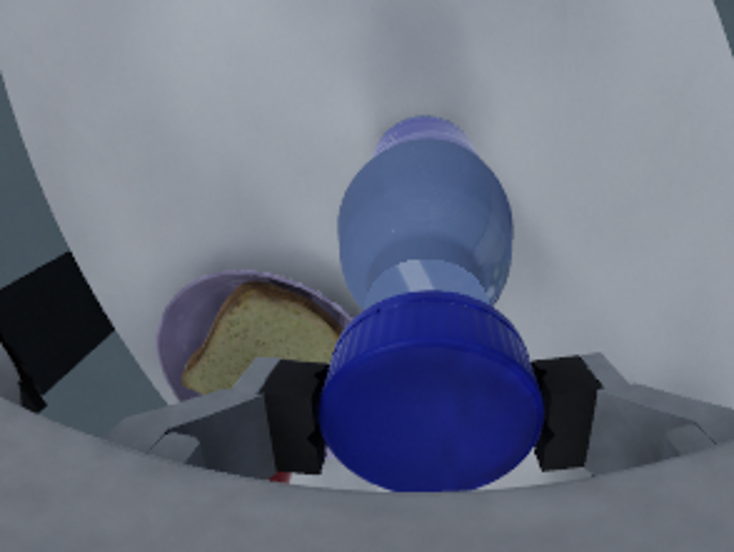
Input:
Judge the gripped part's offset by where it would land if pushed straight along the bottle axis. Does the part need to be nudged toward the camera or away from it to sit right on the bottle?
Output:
Away from it
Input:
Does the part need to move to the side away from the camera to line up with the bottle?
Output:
Yes
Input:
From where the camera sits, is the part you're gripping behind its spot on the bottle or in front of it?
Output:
In front
